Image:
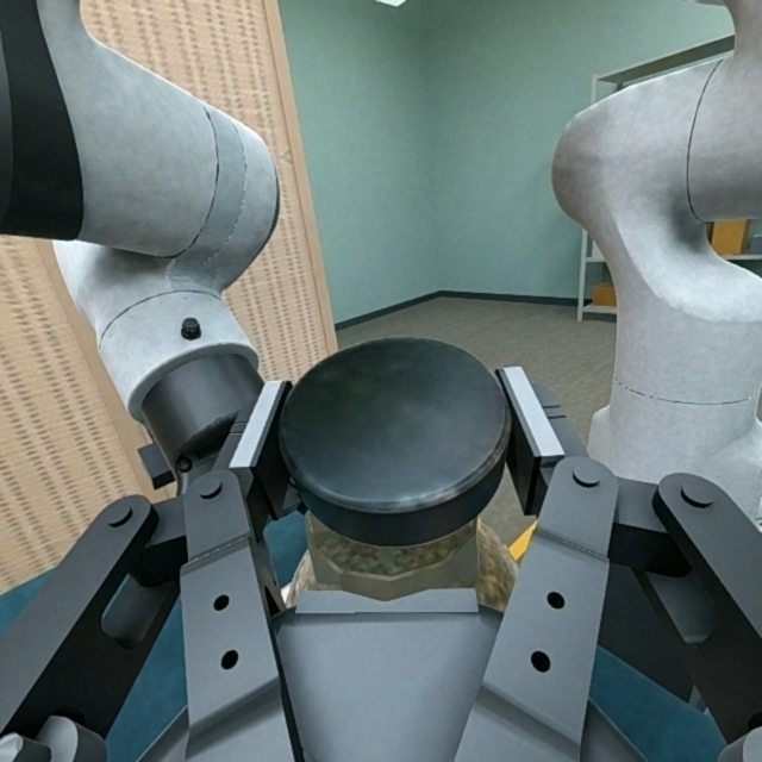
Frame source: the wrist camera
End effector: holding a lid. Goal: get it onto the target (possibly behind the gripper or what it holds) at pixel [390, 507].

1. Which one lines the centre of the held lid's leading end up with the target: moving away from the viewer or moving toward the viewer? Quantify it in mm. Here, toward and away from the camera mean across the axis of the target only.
toward, 0.7 mm
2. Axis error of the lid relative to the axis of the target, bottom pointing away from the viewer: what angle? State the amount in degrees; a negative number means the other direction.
20
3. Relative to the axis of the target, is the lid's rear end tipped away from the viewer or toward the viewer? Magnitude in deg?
toward, 20°
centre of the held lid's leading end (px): (397, 448)
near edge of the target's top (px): (398, 580)
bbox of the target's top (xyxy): [304, 458, 479, 579]
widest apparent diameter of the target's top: 176 px
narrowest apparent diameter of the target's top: 120 px
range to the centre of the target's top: 14.2 cm
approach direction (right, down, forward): [0.12, 0.92, 0.38]
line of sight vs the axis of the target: 50°
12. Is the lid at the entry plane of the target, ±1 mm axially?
no
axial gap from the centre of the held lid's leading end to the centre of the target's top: 22.1 mm
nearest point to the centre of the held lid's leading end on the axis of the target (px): (382, 451)
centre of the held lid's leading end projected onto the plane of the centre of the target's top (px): (404, 504)
